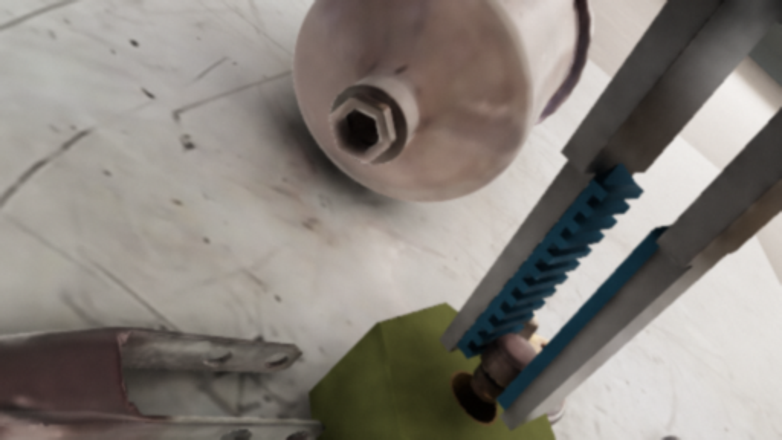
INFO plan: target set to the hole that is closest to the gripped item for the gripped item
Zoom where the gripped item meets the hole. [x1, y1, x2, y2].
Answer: [410, 280, 570, 440]
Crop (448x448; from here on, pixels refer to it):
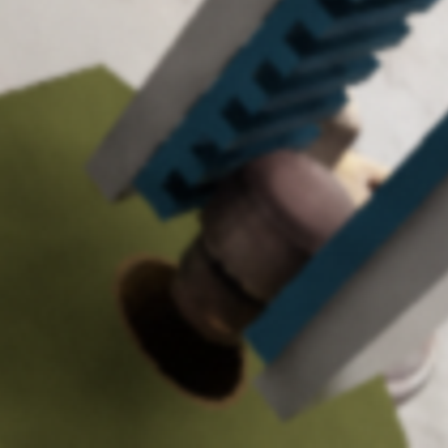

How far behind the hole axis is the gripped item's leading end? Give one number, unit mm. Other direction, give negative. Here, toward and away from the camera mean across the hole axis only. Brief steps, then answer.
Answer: Leading end at (209, 307), hole at (183, 327)
Gap along the axis ≈ 4.4 mm
Pushed straight in, it lands at (174, 336)
Its miss has a component of 13.0 px toward the viewer
Scale that way ≈ 7.07 px/mm
Offset = 13.0 / 7.07 = 1.8 mm
Answer: -1.8

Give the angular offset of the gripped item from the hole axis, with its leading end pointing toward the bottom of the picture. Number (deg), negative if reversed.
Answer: 6

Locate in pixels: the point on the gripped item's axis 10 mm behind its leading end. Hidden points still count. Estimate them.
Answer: (281, 228)

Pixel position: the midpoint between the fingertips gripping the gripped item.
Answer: (249, 257)

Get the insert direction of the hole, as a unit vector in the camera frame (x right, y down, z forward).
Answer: [-0.58, 0.65, 0.49]

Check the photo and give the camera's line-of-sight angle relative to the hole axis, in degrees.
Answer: 56°

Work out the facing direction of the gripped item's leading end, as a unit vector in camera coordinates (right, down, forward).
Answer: [-0.48, 0.72, 0.50]

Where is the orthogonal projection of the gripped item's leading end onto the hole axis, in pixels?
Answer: (218, 298)

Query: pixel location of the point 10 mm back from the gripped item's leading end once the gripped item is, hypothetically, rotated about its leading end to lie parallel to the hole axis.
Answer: (294, 237)
